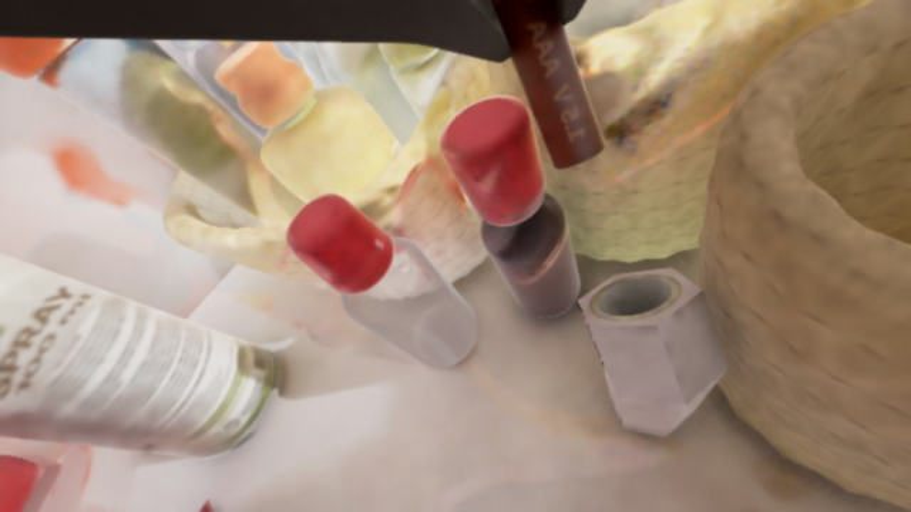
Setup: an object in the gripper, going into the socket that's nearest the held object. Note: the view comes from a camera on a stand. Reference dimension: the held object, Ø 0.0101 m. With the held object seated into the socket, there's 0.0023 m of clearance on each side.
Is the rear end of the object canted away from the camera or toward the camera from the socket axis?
toward
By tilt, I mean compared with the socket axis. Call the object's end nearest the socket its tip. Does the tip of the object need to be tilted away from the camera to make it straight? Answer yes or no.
no
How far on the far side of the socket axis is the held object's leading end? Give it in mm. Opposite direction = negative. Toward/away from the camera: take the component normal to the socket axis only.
3.2
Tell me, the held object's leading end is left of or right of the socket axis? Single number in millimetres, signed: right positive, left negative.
-0.2
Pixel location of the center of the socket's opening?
(632, 295)
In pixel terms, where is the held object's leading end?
(580, 159)
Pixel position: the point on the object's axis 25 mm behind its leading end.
(532, 31)
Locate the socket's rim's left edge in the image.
(596, 305)
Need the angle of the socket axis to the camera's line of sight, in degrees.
60°
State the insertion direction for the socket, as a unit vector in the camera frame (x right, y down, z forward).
[0.43, 0.87, 0.23]
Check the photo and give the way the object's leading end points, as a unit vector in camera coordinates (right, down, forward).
[0.45, 0.85, 0.27]
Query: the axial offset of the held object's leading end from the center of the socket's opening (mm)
30.9 mm
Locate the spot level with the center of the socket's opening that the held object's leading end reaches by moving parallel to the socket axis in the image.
(628, 289)
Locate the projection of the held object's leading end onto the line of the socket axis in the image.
(582, 160)
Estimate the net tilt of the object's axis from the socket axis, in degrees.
2°
